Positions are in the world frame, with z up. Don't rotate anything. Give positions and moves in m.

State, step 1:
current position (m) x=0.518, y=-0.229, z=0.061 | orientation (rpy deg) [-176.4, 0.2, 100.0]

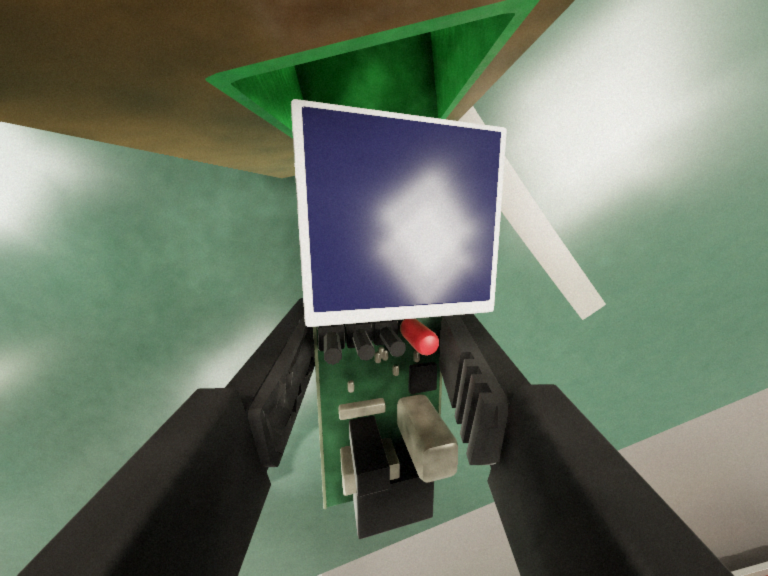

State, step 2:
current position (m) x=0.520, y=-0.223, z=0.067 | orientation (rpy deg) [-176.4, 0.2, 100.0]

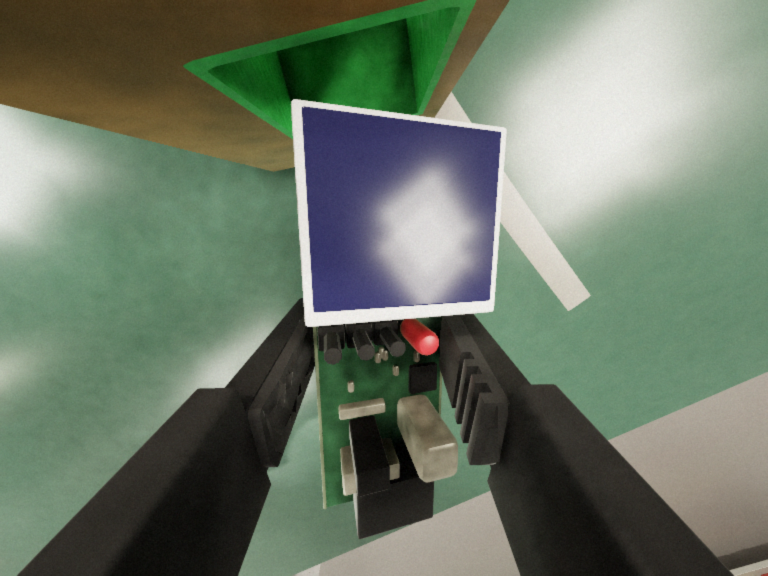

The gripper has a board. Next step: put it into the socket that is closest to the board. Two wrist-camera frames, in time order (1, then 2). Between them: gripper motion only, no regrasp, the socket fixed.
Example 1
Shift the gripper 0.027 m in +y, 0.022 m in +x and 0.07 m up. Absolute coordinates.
x=0.542, y=-0.196, z=0.137
